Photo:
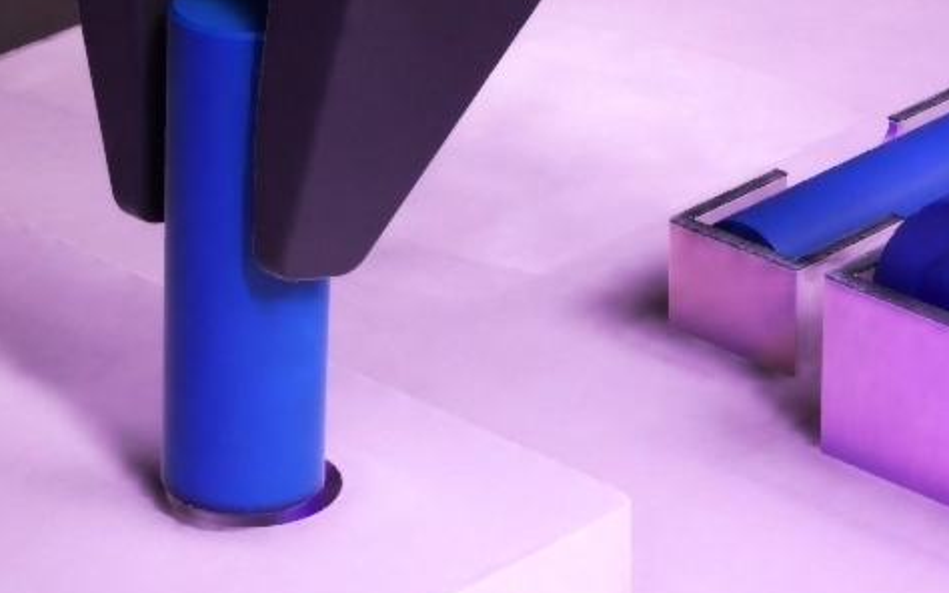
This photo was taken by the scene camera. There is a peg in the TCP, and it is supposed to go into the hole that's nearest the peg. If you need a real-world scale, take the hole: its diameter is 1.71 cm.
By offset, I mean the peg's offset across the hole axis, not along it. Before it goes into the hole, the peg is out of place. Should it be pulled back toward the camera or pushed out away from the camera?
Pushed out
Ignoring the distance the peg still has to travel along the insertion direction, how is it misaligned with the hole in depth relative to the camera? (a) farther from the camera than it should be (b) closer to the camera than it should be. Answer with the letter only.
b
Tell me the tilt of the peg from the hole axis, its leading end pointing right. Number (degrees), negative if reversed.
-3.0
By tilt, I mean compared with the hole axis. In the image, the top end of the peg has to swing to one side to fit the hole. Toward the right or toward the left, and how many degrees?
Toward the left, 3.0°
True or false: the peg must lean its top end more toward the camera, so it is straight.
True
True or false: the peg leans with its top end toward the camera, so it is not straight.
False
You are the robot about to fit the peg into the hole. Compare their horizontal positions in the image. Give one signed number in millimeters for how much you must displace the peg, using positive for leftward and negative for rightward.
-1.0 mm
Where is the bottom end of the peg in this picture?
(242, 482)
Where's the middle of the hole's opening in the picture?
(253, 483)
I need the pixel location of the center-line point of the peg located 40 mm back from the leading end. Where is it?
(251, 99)
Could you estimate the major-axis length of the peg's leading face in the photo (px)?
163 px
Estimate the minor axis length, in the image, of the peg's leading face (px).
71 px
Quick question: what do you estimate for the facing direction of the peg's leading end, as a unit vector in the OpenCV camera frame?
[-0.03, 0.91, 0.40]
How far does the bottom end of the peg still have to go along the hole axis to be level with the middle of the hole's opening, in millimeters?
1.8 mm
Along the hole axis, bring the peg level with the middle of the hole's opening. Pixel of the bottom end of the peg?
(243, 499)
